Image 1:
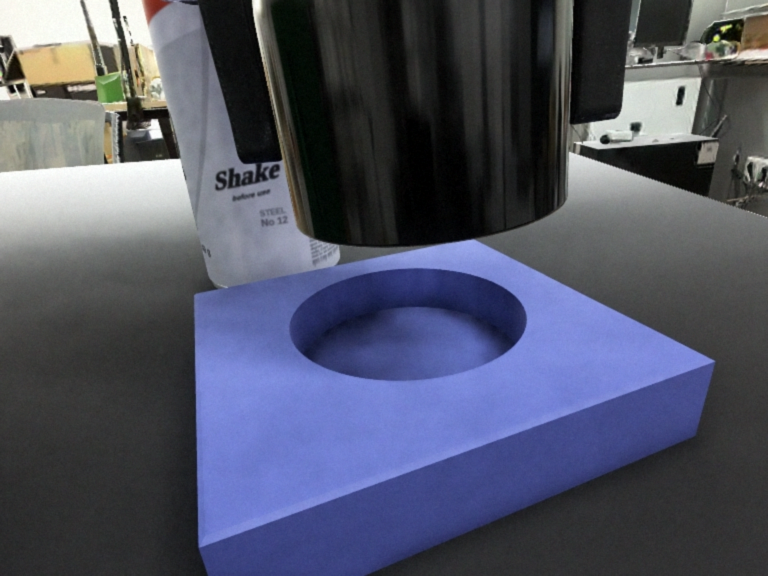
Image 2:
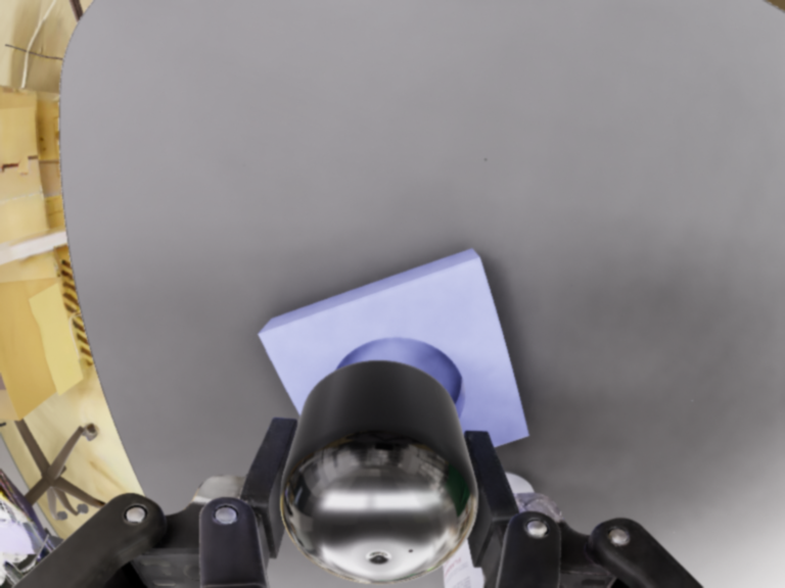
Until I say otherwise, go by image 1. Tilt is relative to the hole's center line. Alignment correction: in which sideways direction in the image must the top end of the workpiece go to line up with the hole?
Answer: Right
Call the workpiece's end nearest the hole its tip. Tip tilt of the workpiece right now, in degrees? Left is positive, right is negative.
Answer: -3°
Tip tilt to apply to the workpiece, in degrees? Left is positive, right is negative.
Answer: +3°
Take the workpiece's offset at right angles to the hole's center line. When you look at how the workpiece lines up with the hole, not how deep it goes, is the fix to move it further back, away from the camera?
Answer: Yes
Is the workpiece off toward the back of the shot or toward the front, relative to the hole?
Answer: Toward the front
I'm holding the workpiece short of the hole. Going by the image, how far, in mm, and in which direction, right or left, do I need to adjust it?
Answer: 6 mm, left
